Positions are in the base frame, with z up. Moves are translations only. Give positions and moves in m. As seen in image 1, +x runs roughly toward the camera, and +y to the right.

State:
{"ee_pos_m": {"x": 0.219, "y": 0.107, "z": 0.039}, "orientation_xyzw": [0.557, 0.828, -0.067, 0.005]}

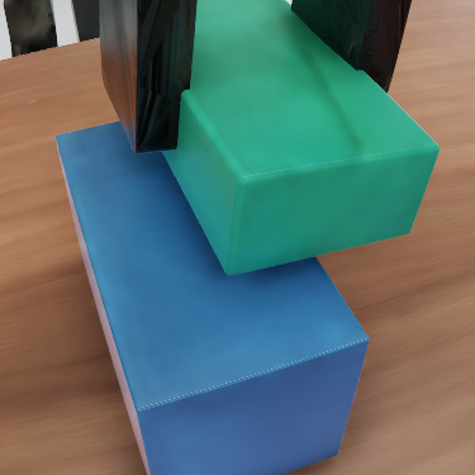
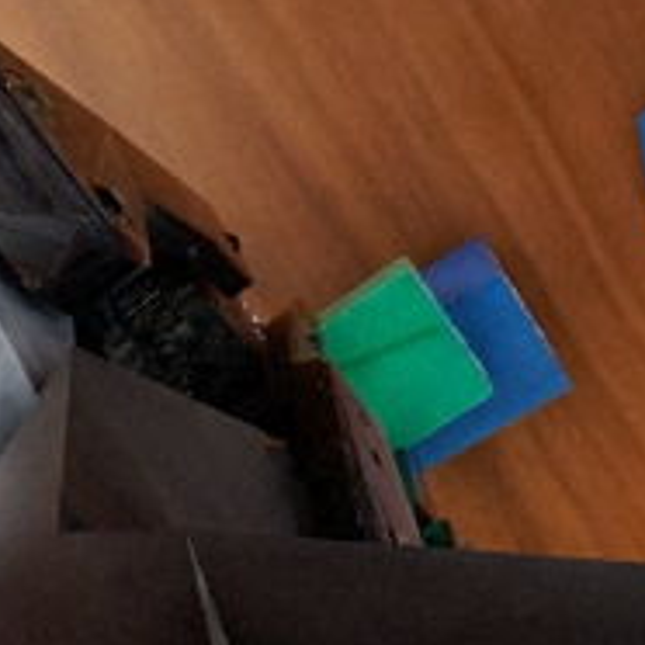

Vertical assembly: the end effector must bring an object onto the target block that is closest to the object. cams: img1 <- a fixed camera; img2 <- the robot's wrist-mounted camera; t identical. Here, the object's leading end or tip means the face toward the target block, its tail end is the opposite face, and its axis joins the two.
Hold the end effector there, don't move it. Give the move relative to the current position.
{"x": 0.000, "y": 0.000, "z": 0.000}
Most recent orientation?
[0.557, 0.828, -0.067, 0.005]
